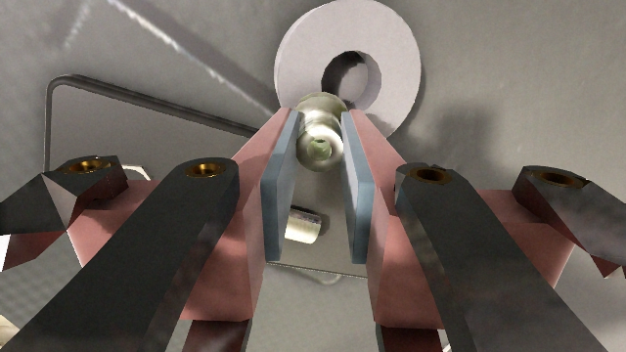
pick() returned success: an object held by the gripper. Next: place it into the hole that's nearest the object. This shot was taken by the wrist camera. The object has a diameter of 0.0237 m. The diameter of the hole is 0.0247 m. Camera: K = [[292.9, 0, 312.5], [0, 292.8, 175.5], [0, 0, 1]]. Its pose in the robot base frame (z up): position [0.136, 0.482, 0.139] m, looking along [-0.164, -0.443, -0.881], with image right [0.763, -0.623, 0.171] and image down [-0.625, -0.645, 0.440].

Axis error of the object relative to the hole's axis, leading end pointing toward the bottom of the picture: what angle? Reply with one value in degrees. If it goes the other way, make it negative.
-4
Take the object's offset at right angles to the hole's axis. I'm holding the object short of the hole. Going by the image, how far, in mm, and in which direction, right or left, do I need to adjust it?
13.2 mm, right
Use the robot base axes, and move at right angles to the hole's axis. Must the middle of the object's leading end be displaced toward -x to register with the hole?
No
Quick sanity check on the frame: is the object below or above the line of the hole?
Below
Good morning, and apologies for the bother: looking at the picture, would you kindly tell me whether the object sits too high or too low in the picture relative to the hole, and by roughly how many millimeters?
Too low, by 13.8 mm
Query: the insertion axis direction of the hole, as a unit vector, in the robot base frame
[0.00, 0.00, -1.00]
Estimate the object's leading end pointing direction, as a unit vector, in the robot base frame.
[0.19, -0.08, -0.98]
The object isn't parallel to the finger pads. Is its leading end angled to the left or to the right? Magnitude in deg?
0°
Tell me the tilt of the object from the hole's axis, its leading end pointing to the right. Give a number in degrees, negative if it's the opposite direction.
11
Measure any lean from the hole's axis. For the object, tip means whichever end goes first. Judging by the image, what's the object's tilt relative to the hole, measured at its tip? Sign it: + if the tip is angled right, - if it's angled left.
11°
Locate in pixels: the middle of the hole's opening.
[351, 84]
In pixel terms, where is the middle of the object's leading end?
[320, 121]
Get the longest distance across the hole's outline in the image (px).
66 px
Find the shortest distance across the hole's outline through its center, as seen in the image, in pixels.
59 px
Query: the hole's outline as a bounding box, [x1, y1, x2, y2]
[320, 50, 381, 115]
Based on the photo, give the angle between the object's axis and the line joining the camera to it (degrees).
20°
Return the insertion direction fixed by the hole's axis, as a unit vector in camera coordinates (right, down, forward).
[-0.17, -0.44, 0.88]
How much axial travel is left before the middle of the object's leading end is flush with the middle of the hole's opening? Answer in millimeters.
2.8 mm
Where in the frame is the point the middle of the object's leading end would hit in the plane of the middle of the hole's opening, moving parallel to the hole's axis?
[319, 119]
